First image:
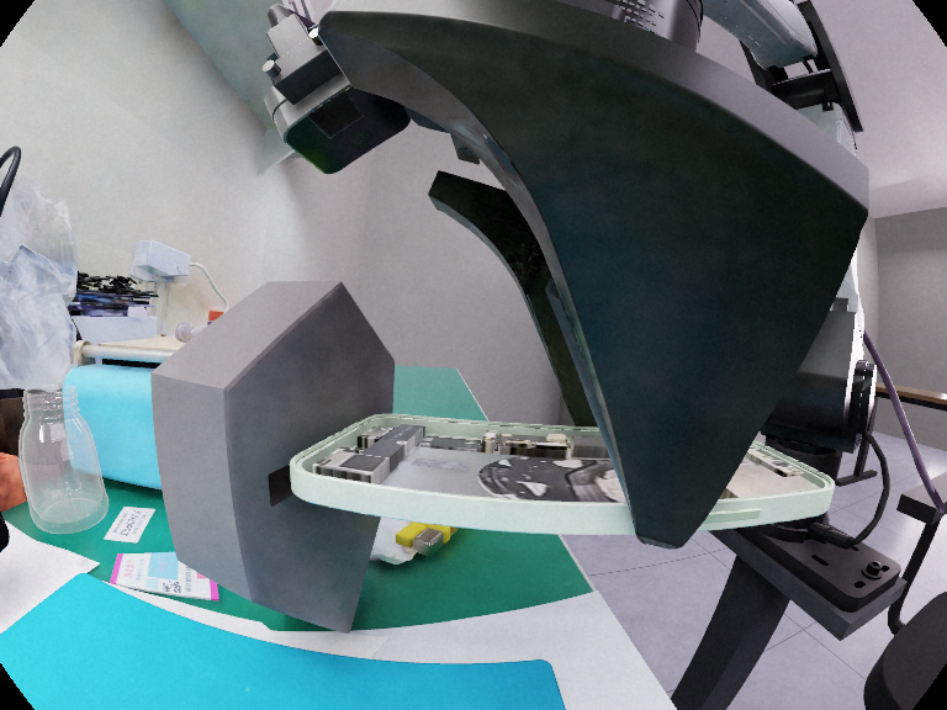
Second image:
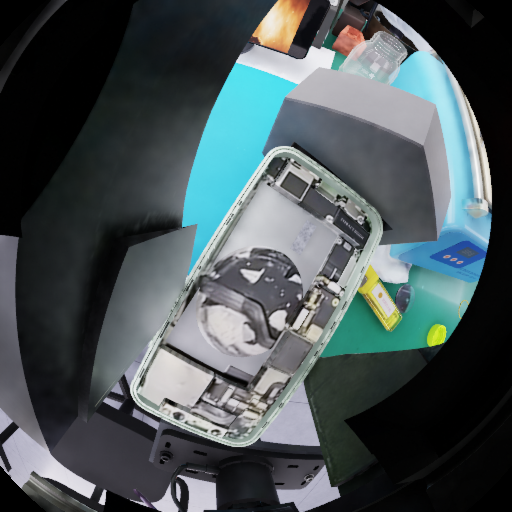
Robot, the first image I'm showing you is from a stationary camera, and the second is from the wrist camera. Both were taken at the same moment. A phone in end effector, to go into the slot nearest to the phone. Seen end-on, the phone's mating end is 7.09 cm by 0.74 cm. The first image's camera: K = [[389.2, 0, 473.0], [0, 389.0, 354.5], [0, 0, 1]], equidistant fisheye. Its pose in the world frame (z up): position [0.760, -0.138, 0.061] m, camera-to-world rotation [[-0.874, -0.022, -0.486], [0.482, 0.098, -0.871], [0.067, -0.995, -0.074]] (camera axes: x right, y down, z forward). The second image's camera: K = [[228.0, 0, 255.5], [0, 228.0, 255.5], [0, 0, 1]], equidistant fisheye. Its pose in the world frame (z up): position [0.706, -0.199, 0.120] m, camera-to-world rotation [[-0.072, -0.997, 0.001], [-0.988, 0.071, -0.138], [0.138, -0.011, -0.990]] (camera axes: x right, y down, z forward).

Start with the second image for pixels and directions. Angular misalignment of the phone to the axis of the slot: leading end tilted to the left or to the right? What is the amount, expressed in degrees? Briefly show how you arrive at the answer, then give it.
Leading end at [336, 181]
50 mm back along its center line: [289, 267]
If it were straight, that would be at [281, 262]
The difference has a component of 8.6 px to the right
At about 2.24 px/mm, that's 8.6 / 2.24 = 3.8 mm
Its back end leans asin(3.8 / 50) = 4° that way, so its leading end points to the left
Answer: left, 4°
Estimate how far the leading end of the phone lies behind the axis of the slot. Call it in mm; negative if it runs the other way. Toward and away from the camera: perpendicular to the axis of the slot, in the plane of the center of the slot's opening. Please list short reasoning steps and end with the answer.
The second image: leading end at [336, 181], slot at [344, 188]
The first image: leading end at [336, 443], slot at [337, 454]
Let g be the gap along the axis, d the offset away from the second image's camera, and s the offset to the right in the second image
s ≈ -5.3 mm
In the second image it looks -1.0 mm out along the axis: 0.85 g + 0.53 d + 0.01 s = -1.0
In the first image it looks -3.3 mm across the axis (down is positive): 0.8 d - 0.59 s = -3.3
Solving: g = 3.9 mm, d = -8.0 mm
Answer: -8.0
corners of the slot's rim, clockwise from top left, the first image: [267, 474], [381, 419], [380, 441], [271, 507]
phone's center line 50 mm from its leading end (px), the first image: [495, 461]
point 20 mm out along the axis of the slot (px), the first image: [390, 464]
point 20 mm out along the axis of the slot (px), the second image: [326, 216]
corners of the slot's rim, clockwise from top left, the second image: [293, 141], [393, 229], [382, 231], [288, 149]
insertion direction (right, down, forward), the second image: [0.58, -0.81, 0.09]
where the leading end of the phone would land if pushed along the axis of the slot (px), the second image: [340, 176]
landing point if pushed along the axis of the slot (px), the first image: [325, 441]
